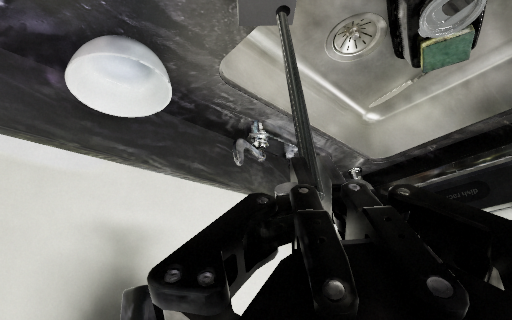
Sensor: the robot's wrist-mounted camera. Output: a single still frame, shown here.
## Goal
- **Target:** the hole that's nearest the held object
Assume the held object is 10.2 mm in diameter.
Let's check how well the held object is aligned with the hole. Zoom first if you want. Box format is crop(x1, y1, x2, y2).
crop(230, 0, 330, 100)
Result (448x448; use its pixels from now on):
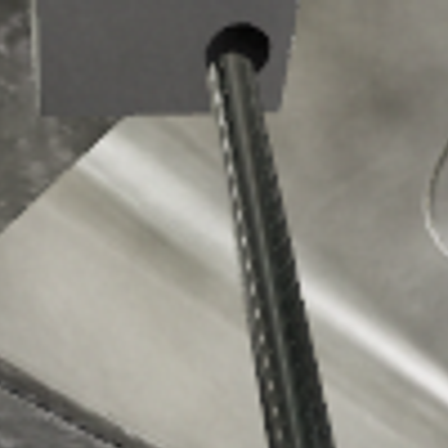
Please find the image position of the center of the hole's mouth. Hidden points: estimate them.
[237, 53]
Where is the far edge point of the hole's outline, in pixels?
[242, 80]
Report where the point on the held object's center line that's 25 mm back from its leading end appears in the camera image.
[241, 131]
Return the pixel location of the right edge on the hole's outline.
[270, 45]
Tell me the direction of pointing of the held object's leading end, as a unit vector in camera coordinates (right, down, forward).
[-0.03, -0.75, 0.66]
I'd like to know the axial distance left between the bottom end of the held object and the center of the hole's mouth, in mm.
4
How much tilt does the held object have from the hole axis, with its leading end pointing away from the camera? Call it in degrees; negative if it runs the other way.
14.9
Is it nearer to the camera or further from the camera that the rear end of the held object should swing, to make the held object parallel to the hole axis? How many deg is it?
14.9° further
